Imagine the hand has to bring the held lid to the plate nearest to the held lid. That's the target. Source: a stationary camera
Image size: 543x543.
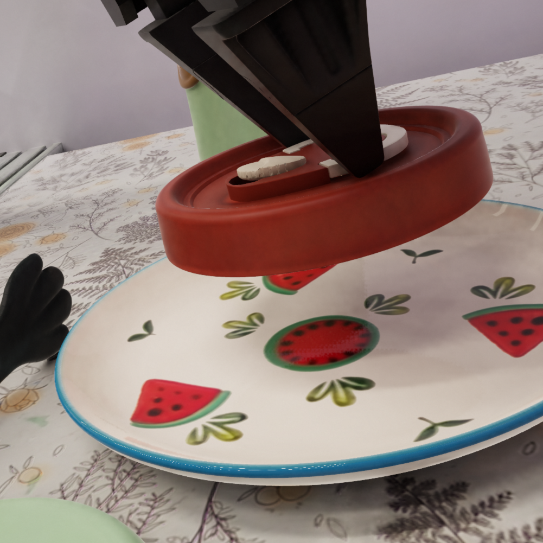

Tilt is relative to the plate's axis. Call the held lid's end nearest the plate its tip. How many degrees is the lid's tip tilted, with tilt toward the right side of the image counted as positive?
3°
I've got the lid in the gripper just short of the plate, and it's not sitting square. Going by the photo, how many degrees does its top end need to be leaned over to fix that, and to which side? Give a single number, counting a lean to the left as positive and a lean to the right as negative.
-3°
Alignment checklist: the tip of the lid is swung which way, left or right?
right
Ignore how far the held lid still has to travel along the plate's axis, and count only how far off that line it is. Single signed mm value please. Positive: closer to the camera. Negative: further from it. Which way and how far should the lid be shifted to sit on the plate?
8.5
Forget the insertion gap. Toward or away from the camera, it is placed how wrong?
Too far away from the camera
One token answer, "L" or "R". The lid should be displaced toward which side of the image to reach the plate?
L
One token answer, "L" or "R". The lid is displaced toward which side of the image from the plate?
R
